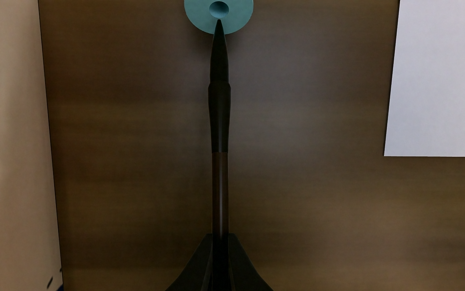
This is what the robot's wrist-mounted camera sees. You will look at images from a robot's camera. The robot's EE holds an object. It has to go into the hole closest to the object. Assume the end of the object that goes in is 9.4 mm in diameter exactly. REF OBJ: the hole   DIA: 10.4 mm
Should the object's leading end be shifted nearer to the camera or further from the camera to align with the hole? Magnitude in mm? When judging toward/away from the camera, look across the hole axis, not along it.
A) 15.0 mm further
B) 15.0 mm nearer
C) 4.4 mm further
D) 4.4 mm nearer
D
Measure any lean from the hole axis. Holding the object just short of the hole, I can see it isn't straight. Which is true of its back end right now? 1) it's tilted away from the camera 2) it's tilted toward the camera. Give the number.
1
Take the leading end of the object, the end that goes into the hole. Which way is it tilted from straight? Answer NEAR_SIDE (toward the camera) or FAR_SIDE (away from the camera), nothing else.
NEAR_SIDE
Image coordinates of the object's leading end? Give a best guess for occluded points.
(219, 19)
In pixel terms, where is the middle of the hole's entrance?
(219, 9)
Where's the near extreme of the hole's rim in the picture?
(219, 1)
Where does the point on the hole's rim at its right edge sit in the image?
(229, 10)
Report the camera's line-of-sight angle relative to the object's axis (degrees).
51 degrees
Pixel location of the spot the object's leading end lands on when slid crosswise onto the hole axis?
(219, 12)
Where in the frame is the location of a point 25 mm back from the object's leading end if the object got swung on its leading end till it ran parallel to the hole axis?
(219, 59)
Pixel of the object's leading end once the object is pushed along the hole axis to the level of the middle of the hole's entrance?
(219, 16)
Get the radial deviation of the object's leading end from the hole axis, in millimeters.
4.4 mm
